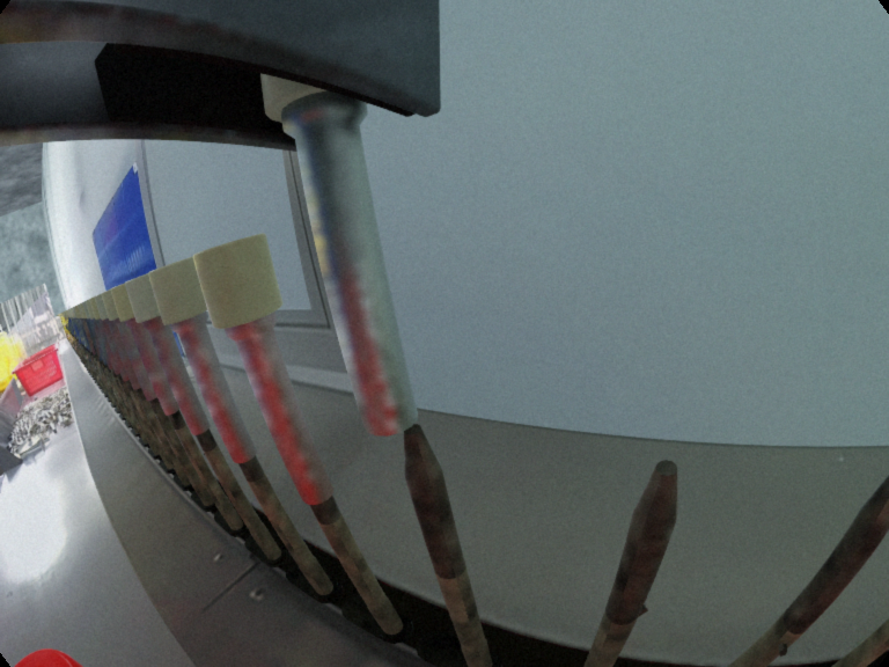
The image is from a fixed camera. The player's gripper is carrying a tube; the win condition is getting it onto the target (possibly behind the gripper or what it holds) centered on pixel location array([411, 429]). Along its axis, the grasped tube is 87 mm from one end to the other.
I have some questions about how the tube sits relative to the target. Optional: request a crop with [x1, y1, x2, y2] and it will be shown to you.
[330, 310, 500, 480]
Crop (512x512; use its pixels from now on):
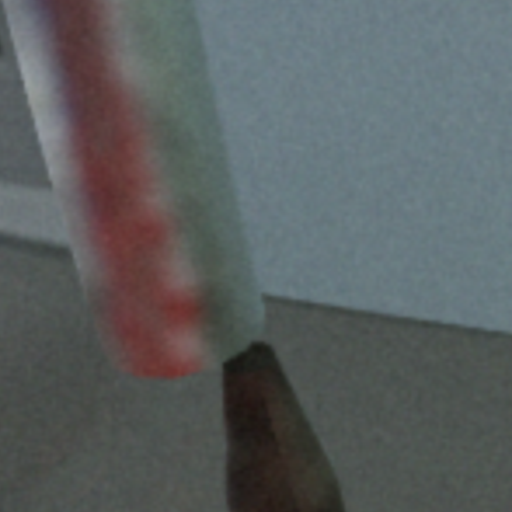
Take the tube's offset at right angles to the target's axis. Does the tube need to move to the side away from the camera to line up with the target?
No
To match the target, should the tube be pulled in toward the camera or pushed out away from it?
Pulled in
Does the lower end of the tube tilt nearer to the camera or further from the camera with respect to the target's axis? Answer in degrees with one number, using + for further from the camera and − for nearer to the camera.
0
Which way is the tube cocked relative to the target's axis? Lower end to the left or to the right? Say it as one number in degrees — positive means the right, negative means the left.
0
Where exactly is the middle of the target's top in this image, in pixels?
(246, 357)
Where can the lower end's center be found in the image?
(183, 329)
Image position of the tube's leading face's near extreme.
(193, 374)
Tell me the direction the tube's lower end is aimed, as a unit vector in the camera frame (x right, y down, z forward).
[0.16, 0.93, 0.33]
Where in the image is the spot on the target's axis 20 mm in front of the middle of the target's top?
(184, 99)
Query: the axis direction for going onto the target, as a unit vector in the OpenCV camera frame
[0.16, 0.93, 0.34]
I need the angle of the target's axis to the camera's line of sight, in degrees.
57°
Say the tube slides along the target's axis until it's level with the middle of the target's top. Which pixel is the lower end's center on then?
(189, 349)
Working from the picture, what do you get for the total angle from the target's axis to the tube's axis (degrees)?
0°
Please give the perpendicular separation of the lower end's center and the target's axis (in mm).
4.9 mm
